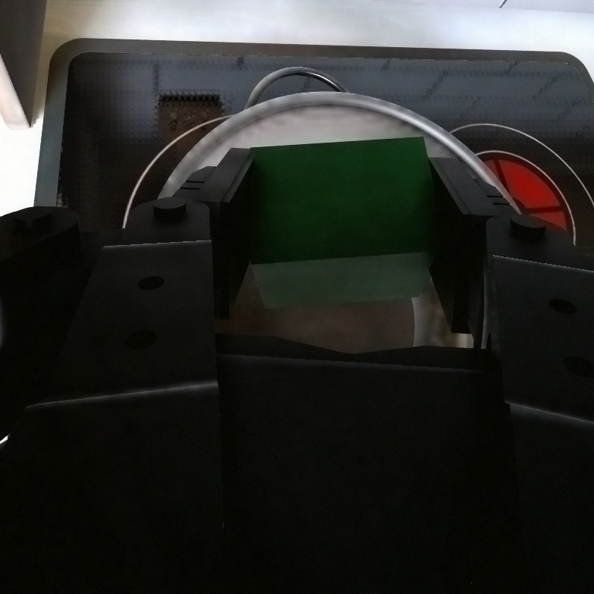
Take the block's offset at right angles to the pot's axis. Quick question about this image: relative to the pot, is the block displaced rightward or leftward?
It's displaced leftward.
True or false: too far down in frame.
False
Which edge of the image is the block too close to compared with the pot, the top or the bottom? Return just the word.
top
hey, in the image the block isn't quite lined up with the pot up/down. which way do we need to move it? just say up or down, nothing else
down
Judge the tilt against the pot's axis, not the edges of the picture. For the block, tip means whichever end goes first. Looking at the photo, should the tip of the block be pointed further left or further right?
It should be pointed further left.
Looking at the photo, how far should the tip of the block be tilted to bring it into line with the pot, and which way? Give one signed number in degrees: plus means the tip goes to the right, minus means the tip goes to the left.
-15°
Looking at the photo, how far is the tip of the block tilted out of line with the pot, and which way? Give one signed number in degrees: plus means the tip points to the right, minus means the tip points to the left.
15°
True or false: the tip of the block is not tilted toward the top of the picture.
True
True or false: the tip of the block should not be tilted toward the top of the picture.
False
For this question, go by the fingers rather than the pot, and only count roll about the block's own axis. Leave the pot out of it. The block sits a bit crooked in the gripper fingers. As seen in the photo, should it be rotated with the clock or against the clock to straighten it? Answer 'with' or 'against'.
with
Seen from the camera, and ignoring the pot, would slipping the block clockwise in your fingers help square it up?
Yes
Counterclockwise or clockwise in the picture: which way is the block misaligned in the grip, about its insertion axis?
counterclockwise
